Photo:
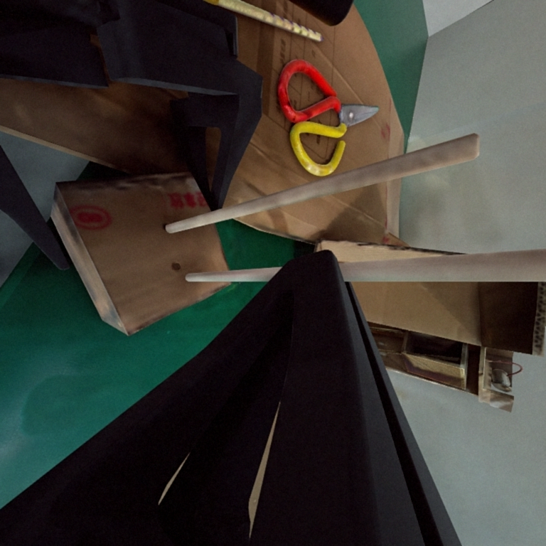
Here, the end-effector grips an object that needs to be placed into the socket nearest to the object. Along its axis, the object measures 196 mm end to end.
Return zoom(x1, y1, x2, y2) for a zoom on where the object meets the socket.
zoom(150, 230, 250, 330)
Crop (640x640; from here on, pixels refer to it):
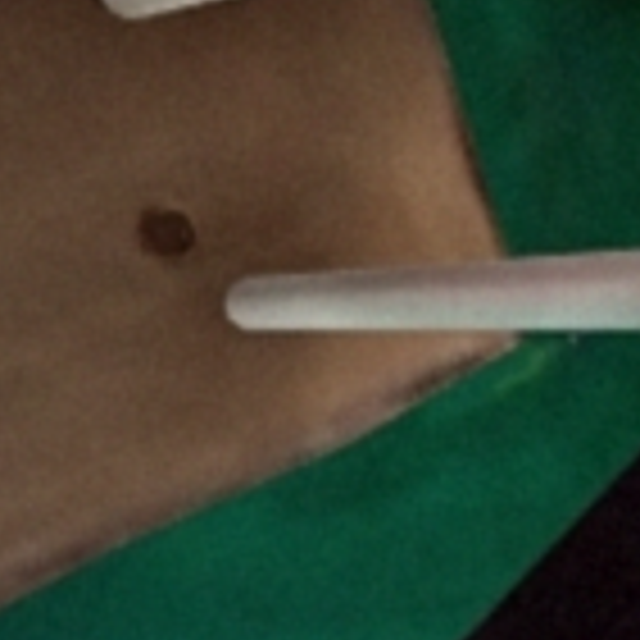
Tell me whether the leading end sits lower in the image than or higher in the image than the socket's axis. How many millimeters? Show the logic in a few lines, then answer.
Leading end at (248, 303), socket at (170, 233)
Gap along the axis ≈ 3.1 mm
Pushed straight in, it lands at (234, 302)
Its miss has a component of 66.3 px down in the image
Scale that way ≈ 10.59 px/mm
Offset = 66.3 / 10.59 = 6.3 mm
Answer: 6.3 mm lower
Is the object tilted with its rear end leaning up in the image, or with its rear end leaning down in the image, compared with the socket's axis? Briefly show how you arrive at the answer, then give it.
Leading end at (248, 303)
50 mm back along its center line: (510, 293)
If it were straight, that would be at (565, 324)
The difference has a component of 29.6 px up in the image
At about 14.46 px/mm, that's 29.6 / 14.46 = 2.0 mm
Its rear end leans asin(2.0 / 50) = 2° that way, so its leading end points down in the image
Answer: up
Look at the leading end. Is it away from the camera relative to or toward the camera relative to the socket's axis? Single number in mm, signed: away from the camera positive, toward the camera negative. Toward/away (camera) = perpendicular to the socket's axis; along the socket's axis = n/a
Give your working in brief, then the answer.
Leading end at (248, 303), socket at (170, 233)
Gap along the axis ≈ 3.1 mm
Pushed straight in, it lands at (234, 302)
Its miss has a component of 65.5 px away from the camera
Scale that way ≈ 10.42 px/mm
Offset = 65.5 / 10.42 = 6.3 mm
Answer: 6.3
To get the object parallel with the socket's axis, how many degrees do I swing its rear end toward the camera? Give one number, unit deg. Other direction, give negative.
-5
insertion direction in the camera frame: [-0.71, -0.02, 0.70]
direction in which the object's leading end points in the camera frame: [-0.64, 0.03, 0.76]
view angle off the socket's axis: 22 degrees
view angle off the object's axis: 20 degrees
